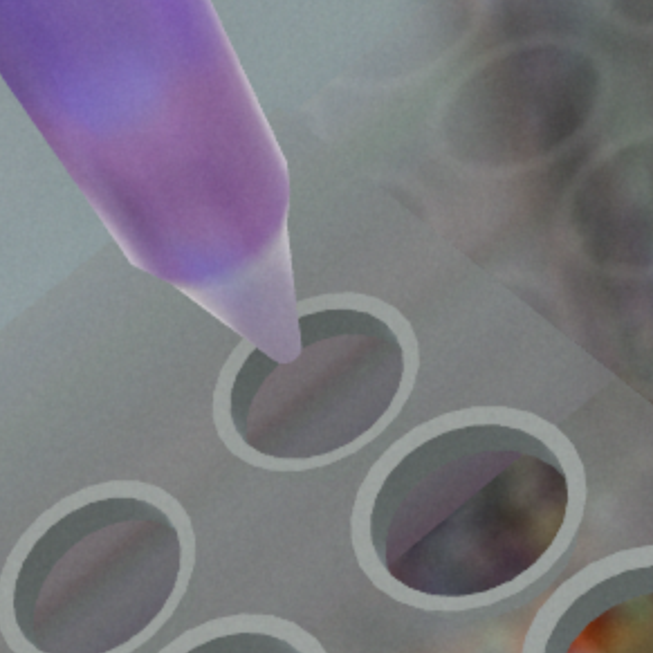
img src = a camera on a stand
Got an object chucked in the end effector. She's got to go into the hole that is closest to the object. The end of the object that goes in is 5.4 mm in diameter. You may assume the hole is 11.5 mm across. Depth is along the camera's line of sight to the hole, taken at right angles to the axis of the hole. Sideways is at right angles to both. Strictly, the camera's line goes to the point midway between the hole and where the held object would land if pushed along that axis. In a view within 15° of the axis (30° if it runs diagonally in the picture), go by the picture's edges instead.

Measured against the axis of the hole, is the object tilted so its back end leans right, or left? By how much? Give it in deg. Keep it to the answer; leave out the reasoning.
right, 1 degree
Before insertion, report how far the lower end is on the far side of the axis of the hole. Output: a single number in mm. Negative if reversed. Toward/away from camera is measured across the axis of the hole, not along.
+1
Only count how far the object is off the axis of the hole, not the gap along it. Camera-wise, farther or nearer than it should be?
Farther
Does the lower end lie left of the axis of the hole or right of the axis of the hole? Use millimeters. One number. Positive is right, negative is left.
-1
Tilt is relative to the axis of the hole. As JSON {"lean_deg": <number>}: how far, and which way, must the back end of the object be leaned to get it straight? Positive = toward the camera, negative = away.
{"lean_deg": -5}
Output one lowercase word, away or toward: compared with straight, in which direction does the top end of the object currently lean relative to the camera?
toward
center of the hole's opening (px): x=313, y=379
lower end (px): x=291, y=359
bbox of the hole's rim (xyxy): [228, 305, 402, 456]
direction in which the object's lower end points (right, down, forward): [0.37, 0.49, 0.79]
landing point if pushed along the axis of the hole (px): x=297, y=369
